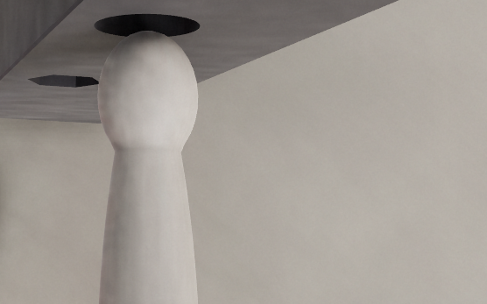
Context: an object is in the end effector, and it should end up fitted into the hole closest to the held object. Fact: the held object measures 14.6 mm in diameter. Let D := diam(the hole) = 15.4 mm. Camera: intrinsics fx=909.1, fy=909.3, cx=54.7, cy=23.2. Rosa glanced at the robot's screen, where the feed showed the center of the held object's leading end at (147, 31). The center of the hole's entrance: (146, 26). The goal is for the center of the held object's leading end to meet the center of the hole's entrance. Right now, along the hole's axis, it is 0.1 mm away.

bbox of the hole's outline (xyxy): [94, 13, 199, 37]
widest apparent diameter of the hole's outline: 106 px
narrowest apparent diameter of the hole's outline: 24 px
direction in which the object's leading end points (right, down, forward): [0.02, -0.97, 0.23]
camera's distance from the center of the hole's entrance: 13.3 cm
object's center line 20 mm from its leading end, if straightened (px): (146, 167)
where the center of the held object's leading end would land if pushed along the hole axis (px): (147, 30)
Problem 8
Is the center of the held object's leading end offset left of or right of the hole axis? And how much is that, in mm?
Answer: right, 0.1 mm
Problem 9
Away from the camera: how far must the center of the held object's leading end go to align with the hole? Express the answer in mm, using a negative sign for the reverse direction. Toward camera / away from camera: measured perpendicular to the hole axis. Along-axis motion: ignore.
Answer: -3.0
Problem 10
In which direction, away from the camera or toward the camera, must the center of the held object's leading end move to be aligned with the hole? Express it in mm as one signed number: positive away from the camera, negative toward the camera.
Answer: -3.0
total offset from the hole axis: 3.0 mm
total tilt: 1°
